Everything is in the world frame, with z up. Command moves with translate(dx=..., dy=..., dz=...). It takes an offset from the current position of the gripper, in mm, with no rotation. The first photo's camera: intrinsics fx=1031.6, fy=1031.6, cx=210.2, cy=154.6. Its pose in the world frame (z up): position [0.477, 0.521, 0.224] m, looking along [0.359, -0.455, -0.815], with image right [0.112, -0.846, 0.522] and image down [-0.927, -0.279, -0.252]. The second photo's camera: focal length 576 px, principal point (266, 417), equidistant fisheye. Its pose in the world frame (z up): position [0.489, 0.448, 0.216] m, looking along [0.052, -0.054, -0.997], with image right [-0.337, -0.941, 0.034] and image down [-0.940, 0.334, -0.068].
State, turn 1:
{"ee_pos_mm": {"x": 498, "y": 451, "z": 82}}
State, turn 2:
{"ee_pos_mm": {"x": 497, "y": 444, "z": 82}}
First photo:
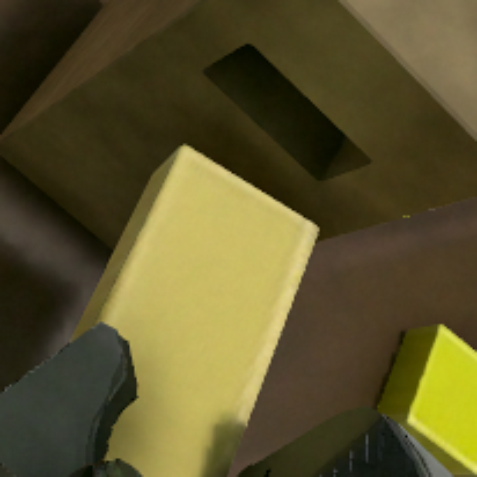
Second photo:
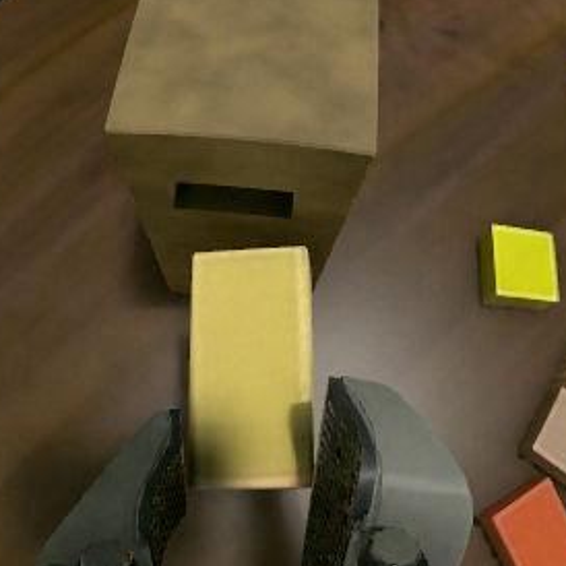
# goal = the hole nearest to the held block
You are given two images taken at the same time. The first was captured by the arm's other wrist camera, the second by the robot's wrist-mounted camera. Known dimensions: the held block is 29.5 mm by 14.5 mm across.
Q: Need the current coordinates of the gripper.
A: {"x": 497, "y": 444, "z": 82}

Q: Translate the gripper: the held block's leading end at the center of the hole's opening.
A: translate(dx=11, dy=2, dz=17)

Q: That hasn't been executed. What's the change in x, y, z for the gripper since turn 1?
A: {"x": -1, "y": -7, "z": 0}
